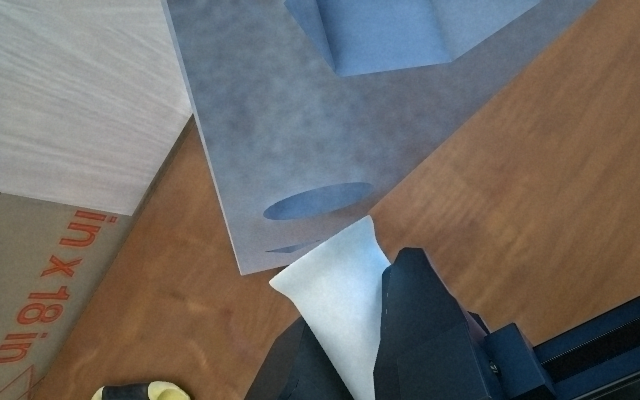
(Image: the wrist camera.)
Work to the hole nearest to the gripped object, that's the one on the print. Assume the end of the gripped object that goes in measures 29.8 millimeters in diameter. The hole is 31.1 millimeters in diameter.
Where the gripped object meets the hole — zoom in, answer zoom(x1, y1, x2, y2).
zoom(180, 120, 460, 400)
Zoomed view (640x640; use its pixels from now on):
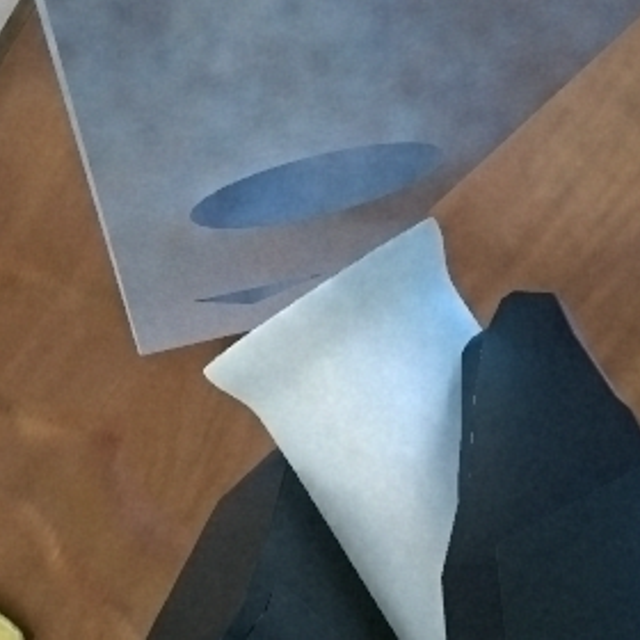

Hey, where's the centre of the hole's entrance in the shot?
[318, 189]

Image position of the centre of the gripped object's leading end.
[319, 293]

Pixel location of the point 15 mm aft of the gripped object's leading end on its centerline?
[396, 411]

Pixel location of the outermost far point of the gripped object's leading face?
[319, 300]

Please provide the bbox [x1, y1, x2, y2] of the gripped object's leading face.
[202, 216, 433, 370]

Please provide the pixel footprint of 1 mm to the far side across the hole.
1.9

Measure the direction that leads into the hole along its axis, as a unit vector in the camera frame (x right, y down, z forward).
[-0.24, -0.94, 0.23]

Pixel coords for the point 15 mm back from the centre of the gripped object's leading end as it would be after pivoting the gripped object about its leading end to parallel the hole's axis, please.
[353, 431]

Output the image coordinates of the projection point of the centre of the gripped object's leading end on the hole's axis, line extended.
[345, 294]

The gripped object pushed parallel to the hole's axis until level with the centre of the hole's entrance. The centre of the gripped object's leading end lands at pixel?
[291, 181]

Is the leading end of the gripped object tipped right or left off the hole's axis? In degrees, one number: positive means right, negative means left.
-20

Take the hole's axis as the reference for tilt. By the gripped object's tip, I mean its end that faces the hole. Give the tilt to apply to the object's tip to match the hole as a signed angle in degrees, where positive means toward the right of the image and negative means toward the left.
+20°

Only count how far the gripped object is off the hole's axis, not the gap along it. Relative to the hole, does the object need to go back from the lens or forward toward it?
Back from the lens, 7.1 mm.

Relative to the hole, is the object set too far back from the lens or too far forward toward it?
Too far forward toward the lens, 7.1 mm.

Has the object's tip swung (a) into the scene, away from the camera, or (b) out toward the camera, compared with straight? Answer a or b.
b
